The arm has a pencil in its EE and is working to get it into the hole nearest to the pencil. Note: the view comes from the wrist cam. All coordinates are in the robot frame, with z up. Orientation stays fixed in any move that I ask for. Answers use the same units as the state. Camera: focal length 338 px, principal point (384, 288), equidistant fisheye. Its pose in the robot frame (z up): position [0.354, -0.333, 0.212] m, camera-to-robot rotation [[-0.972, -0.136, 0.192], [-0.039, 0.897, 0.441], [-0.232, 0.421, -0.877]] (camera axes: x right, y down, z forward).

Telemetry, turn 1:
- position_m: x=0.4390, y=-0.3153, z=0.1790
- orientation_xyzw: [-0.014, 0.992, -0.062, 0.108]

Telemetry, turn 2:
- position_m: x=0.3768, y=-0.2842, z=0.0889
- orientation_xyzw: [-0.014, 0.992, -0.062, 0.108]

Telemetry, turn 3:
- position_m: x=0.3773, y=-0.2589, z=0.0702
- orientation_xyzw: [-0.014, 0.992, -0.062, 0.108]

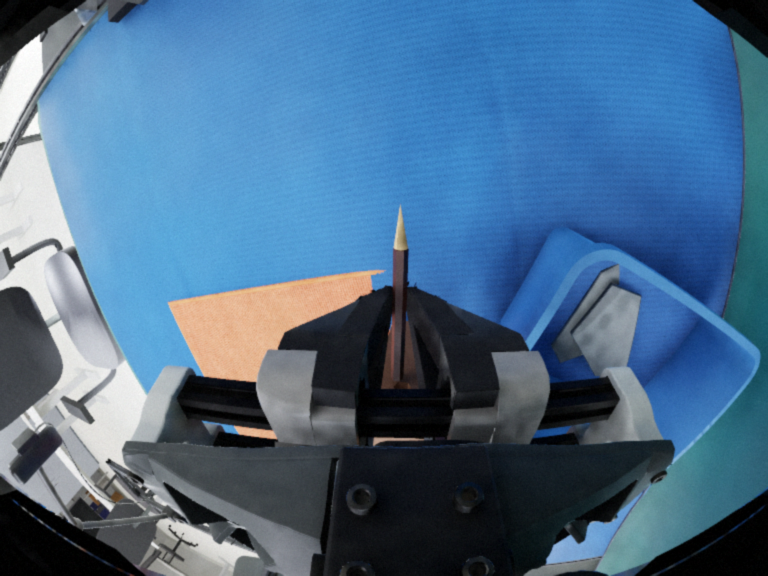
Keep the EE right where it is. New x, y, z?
x=0.3773, y=-0.2589, z=0.0702

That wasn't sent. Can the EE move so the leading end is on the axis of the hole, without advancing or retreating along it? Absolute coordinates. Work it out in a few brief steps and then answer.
Now at x=0.3773, y=-0.2589, z=0.0702
Move by x=-0.0041, y=-0.0001, z=0.0047
x: 0.3773 - 0.0041 = 0.3732
y: -0.2589 - 0.0001 = -0.2590
z: 0.0702 + 0.0047 = 0.0749
Final answer: x=0.3732, y=-0.2590, z=0.0749

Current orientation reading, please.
[-0.014, 0.992, -0.062, 0.108]
